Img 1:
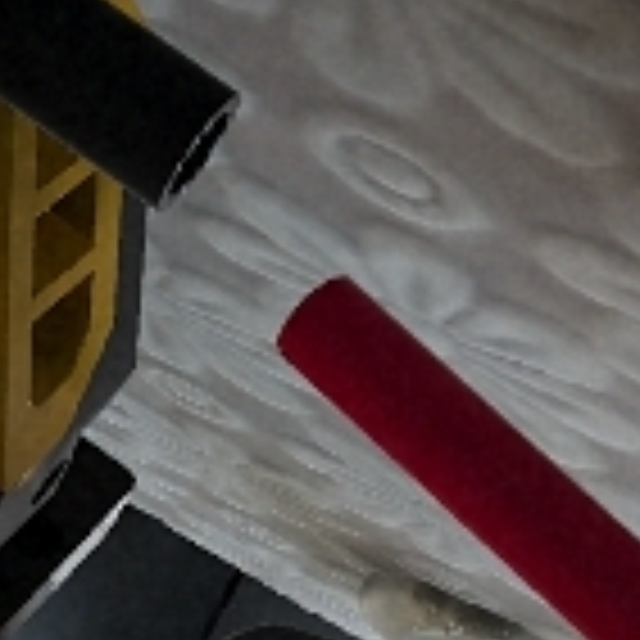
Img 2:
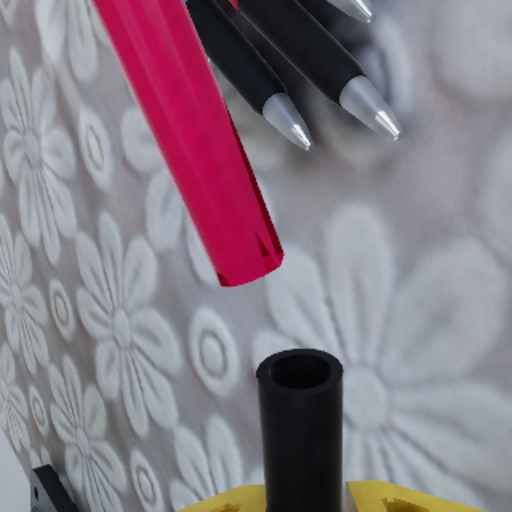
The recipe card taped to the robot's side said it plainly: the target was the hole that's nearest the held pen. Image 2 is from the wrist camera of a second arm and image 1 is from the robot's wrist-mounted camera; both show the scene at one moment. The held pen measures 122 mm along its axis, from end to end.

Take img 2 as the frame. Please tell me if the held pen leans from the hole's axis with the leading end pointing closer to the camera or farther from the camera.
closer

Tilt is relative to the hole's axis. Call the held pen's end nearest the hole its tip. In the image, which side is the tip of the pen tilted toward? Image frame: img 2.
Right

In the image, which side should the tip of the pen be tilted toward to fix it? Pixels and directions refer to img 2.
Left

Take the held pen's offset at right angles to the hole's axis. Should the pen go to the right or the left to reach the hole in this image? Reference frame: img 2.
The right

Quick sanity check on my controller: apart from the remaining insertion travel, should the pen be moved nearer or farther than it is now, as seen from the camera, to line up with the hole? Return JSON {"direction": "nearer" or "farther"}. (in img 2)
{"direction": "farther"}

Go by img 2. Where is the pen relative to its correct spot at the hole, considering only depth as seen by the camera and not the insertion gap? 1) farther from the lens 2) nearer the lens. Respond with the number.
2
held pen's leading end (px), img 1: (315, 316)
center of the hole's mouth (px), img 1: (200, 153)
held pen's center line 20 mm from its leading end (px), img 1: (511, 494)
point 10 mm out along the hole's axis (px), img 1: (312, 233)
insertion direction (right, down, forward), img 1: [-0.81, -0.58, -0.05]
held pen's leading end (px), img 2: (253, 270)
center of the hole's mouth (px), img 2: (300, 370)
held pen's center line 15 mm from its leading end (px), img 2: (192, 127)
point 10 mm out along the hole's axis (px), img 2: (298, 292)
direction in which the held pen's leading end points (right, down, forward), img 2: [0.36, 0.86, 0.35]
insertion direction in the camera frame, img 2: [0.04, 0.88, 0.48]
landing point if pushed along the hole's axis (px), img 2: (261, 385)
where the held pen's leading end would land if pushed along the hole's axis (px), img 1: (157, 205)
